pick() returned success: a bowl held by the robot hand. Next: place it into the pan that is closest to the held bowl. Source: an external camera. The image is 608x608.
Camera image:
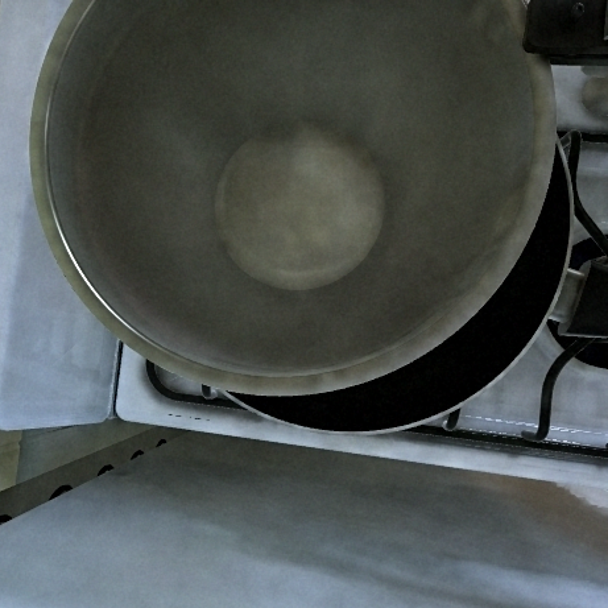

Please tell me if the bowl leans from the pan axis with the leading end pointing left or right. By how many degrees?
1 degree right

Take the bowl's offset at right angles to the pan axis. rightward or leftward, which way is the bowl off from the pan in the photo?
leftward

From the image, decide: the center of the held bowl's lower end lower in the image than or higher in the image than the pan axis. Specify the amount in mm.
7.7 mm higher

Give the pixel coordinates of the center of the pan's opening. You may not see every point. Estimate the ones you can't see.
(347, 219)

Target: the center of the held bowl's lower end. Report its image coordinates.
(298, 205)

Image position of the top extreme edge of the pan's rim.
(346, 11)

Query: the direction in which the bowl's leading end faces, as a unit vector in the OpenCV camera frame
[0.13, 0.03, 0.99]

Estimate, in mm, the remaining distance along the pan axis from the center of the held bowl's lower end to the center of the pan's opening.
Unclear when looking along the axis: about 0 to 29 mm. A side view would help.

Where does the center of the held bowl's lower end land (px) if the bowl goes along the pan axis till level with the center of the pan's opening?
(298, 208)

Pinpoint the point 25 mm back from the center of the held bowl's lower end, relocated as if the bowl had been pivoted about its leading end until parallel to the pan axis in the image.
(295, 193)
